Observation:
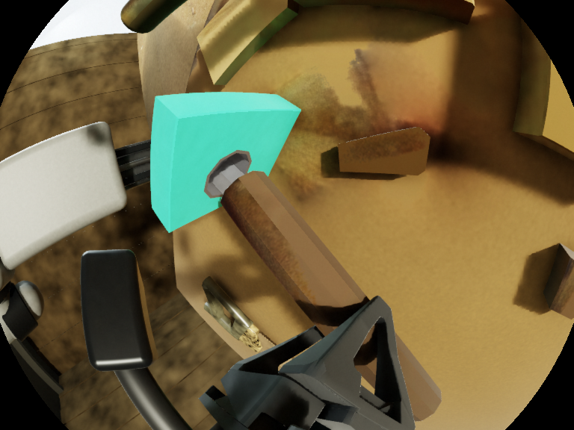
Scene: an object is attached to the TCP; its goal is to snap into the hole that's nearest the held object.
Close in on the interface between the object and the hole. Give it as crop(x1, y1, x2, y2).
crop(180, 100, 410, 330)
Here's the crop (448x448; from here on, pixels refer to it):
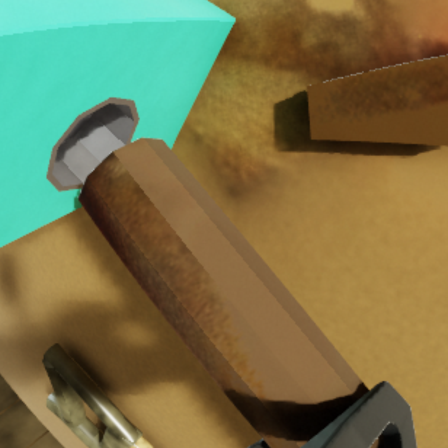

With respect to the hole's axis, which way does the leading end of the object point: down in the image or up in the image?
up

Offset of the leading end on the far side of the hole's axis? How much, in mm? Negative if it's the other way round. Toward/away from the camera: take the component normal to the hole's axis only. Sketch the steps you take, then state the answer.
Leading end at [122, 173], hole at [95, 146]
Gap along the axis ≈ 14.3 mm
Pushed straight in, it lands at [96, 148]
Its miss has a component of 2.4 px away from the camera
Scale that way ≈ 1.41 px/mm
Offset = 2.4 / 1.41 = 1.7 mm
=> 1.7
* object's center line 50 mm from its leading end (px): [213, 290]
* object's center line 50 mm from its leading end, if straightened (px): [229, 275]
